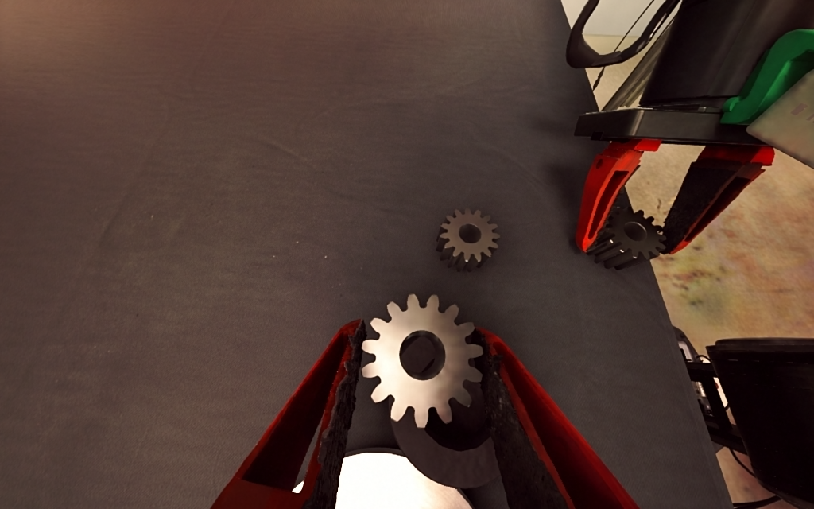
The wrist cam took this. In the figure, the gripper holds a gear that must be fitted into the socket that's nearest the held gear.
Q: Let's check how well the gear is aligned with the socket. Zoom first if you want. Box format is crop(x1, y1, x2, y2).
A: crop(210, 209, 510, 509)
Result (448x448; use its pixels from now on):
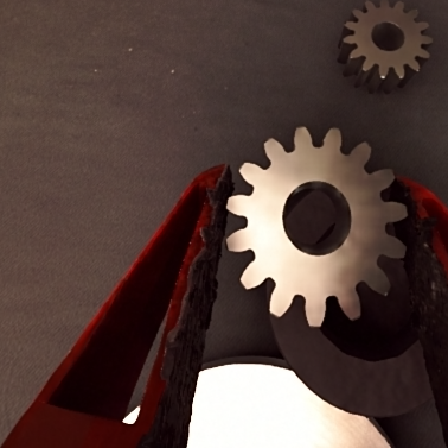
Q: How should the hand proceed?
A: Shift the gear 21 mm to the right and 22 mm toward the bottom of the picture. Then slide it straight in.
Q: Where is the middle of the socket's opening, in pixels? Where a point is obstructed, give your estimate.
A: (369, 283)
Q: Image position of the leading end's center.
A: (310, 215)
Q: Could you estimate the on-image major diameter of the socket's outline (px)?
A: 148 px
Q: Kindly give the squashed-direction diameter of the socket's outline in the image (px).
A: 125 px
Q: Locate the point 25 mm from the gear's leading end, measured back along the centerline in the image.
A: (316, 217)
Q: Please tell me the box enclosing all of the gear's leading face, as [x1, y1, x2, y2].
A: [238, 143, 381, 298]
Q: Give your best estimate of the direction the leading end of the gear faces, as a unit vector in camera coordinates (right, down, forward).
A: [-0.01, 0.37, 0.93]
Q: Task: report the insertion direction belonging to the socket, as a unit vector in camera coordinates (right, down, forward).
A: [-0.01, 0.37, 0.93]
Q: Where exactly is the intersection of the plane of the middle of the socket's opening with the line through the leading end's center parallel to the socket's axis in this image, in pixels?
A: (306, 214)
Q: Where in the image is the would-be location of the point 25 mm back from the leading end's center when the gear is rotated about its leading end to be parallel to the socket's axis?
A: (316, 217)
